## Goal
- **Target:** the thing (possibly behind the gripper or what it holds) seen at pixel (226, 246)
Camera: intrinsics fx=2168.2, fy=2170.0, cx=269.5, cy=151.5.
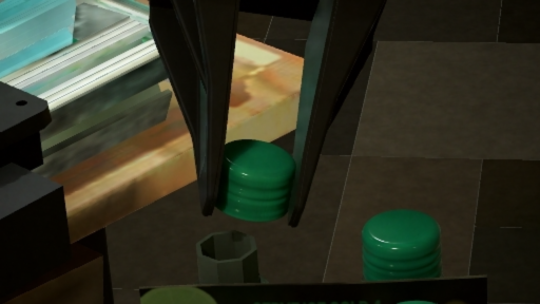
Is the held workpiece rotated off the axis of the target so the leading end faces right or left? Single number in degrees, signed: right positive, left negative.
-14

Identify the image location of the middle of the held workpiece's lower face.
(248,201)

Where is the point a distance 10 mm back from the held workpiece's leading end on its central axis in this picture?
(254,174)

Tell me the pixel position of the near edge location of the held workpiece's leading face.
(250,221)

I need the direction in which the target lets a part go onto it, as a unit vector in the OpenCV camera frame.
[0.06, 0.87, 0.48]

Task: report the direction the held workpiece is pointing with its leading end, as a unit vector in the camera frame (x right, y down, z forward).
[-0.17, 0.88, 0.45]

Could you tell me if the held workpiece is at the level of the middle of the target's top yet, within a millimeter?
No

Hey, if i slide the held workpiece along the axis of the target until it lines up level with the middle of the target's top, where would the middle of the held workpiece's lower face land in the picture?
(252,244)
